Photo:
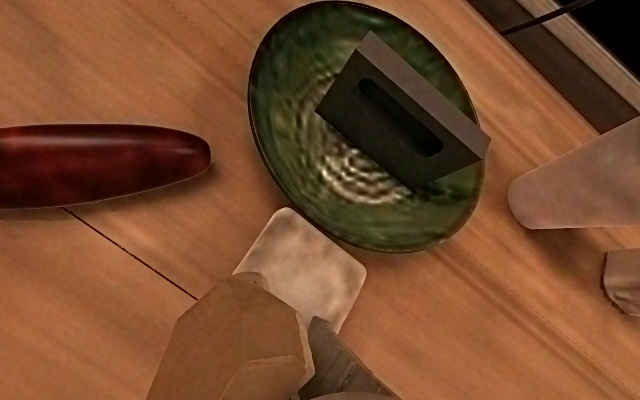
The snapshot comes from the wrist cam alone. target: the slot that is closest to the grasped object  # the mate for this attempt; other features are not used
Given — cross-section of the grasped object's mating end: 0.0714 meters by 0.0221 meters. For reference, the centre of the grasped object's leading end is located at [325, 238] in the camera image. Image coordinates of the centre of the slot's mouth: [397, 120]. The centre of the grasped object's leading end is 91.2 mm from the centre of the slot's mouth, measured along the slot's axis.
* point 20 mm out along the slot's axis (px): [385, 140]
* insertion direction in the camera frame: [0.50, -0.76, 0.41]
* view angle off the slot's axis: 46°
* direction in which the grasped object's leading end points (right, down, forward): [0.50, -0.76, 0.40]
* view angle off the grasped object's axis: 72°
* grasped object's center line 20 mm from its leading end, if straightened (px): [309, 265]
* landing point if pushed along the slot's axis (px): [383, 142]
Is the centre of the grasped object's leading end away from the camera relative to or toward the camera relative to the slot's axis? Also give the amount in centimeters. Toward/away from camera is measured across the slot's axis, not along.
2.69 cm away
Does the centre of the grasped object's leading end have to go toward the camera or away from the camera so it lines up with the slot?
toward
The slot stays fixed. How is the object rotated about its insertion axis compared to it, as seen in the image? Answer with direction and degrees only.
clockwise 5 degrees
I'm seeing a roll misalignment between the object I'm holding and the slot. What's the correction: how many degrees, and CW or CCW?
5° CCW
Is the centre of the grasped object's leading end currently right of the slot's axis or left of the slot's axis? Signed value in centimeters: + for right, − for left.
-0.03
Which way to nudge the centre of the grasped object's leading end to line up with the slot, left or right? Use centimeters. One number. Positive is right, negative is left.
0.03
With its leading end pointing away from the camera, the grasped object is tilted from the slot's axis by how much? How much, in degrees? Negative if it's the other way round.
-1
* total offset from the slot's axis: 2.69 cm
